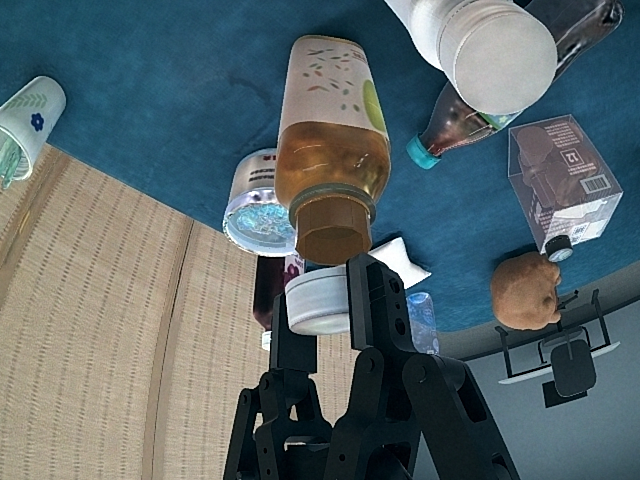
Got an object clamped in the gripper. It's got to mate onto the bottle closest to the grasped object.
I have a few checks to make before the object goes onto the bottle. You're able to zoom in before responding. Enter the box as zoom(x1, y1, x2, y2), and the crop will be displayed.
zoom(250, 210, 400, 360)
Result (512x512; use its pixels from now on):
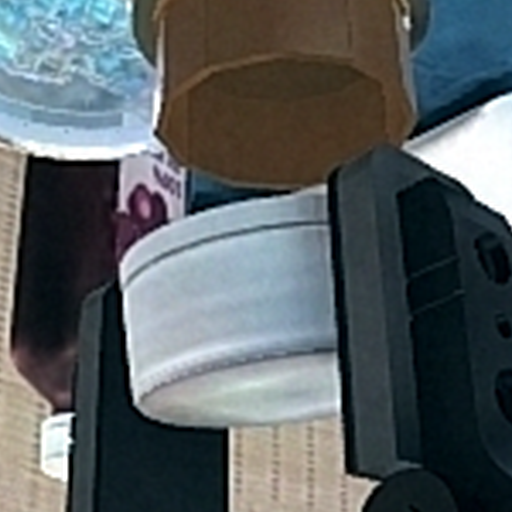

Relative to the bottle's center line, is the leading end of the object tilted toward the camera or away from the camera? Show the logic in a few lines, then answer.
Leading end at (275, 256)
10 mm back along its center line: (285, 328)
If it were straight, that would be at (277, 327)
The difference has a component of 2.4 px away from the camera
At about 2.79 px/mm, that's 2.4 / 2.79 = 0.9 mm
Its rear end leans asin(0.9 / 10) = 5° that way, so its leading end points toward the camera
Answer: toward

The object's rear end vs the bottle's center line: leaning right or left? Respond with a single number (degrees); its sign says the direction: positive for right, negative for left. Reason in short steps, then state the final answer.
Leading end at (275, 256)
10 mm back along its center line: (285, 328)
If it were straight, that would be at (277, 327)
The difference has a component of 7.7 px right
At about 7.84 px/mm, that's 7.7 / 7.84 = 1.0 mm
Its rear end leans asin(1.0 / 10) = 6° that way, so its leading end points left
Answer: +6

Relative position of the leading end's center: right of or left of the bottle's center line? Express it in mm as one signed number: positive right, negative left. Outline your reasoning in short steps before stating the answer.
Leading end at (275, 256), bottle at (286, 127)
Gap along the axis ≈ 15.3 mm
Pushed straight on, it lands at (272, 155)
Its miss has a component of 14.5 px left
Scale that way ≈ 7.39 px/mm
Offset = 14.5 / 7.39 = 2.0 mm
Answer: -2.0

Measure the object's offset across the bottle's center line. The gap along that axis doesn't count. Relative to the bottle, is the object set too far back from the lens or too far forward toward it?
Too far back from the lens, 7.3 mm.

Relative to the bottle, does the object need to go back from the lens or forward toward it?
Forward toward the lens, 7.3 mm.
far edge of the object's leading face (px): (276, 303)
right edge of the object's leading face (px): (427, 236)
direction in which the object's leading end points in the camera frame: [-0.11, -0.88, 0.47]
